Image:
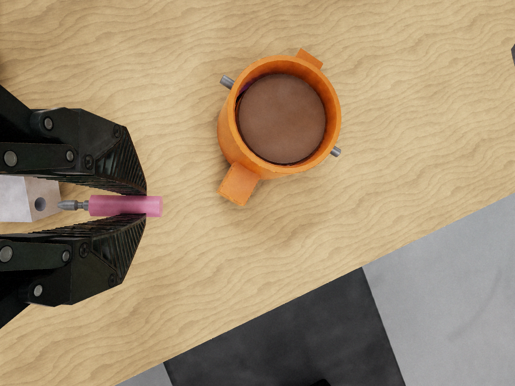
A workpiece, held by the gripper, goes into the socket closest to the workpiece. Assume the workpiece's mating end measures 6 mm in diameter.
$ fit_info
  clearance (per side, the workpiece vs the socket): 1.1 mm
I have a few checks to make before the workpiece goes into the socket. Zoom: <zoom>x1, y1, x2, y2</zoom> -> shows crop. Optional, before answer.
<zoom>0, 150, 140, 290</zoom>
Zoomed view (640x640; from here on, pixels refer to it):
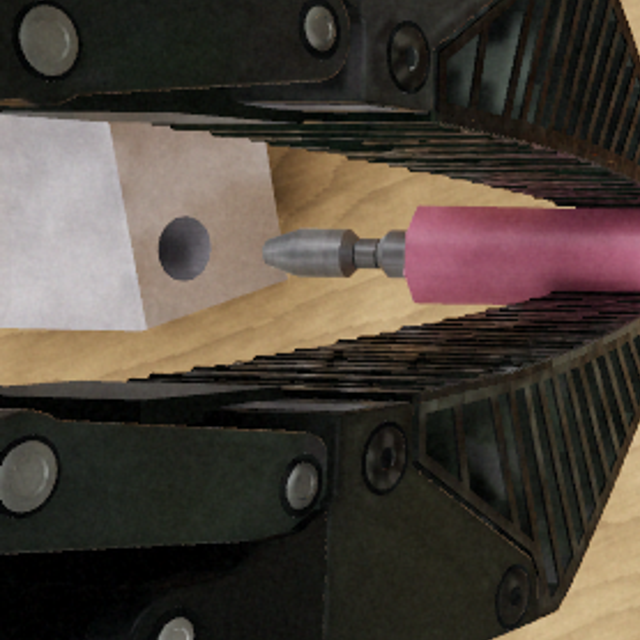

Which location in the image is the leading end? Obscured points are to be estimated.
(266, 252)

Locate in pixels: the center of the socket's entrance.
(185, 248)

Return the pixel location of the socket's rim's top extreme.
(186, 216)

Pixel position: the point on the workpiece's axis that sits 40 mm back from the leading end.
(607, 257)

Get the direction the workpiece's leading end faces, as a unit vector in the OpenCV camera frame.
[-0.99, -0.02, -0.12]

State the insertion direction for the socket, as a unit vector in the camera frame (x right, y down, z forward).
[-0.98, 0.00, 0.20]

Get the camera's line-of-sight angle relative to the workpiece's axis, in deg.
67°

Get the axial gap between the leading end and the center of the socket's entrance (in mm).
15.2 mm

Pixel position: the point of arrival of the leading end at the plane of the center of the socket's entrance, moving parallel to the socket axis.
(159, 251)

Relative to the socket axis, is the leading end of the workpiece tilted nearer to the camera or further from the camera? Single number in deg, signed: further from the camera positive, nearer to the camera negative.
-18

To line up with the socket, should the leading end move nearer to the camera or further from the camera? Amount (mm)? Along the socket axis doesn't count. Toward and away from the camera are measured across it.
further, 3.8 mm

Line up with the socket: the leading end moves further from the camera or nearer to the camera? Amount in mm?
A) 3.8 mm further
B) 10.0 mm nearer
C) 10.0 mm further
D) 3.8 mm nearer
A
